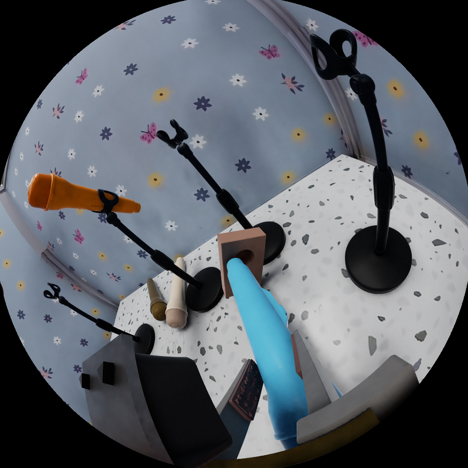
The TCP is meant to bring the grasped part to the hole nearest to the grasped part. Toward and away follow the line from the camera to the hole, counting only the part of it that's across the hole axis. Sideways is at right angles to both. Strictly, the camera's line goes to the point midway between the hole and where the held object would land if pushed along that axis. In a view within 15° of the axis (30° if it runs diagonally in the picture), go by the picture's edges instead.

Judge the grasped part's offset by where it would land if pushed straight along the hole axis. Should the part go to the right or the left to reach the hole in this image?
The right

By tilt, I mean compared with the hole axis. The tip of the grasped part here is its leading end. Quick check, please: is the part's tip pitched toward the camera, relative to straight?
No

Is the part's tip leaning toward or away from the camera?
It's leaning away from the camera.

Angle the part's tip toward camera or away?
toward
